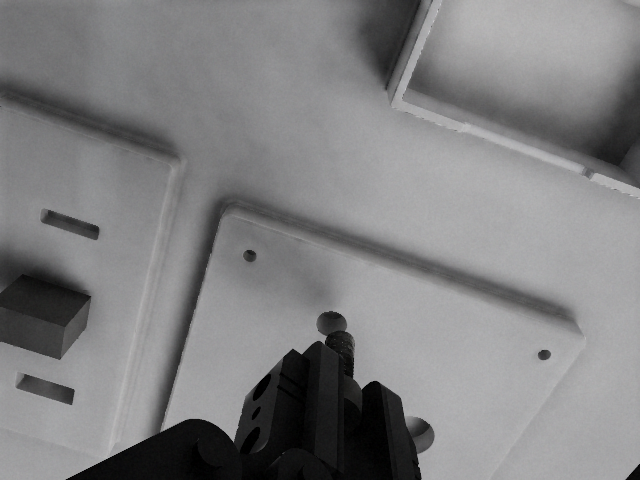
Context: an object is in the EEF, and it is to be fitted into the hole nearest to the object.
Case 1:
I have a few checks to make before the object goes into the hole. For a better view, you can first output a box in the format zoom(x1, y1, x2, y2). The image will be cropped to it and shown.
zoom(290, 290, 390, 390)
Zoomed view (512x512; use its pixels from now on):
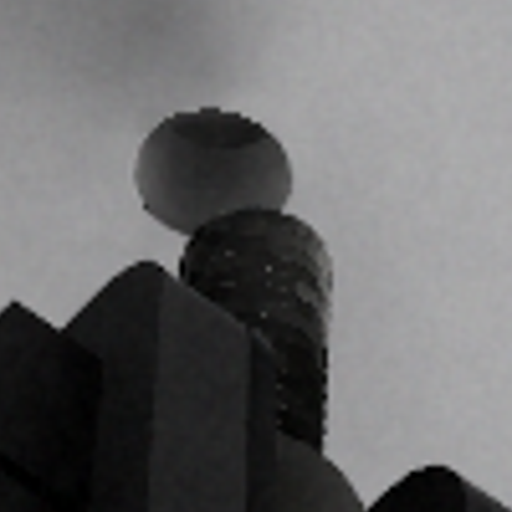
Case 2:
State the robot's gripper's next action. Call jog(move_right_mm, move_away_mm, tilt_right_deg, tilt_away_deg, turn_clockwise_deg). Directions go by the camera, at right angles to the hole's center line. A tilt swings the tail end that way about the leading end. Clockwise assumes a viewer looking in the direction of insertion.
jog(-2.8, 1.6, 0, 0, 0)
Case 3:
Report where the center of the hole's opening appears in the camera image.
(212, 176)
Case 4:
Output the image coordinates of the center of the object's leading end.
(255, 267)
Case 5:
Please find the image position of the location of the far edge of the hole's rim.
(206, 240)
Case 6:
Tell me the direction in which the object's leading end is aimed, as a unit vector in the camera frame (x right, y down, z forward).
[0.08, -0.44, 0.90]
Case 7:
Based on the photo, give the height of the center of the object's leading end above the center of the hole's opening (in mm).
10.2 mm
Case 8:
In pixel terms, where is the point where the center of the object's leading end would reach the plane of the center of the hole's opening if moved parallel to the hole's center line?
(263, 158)
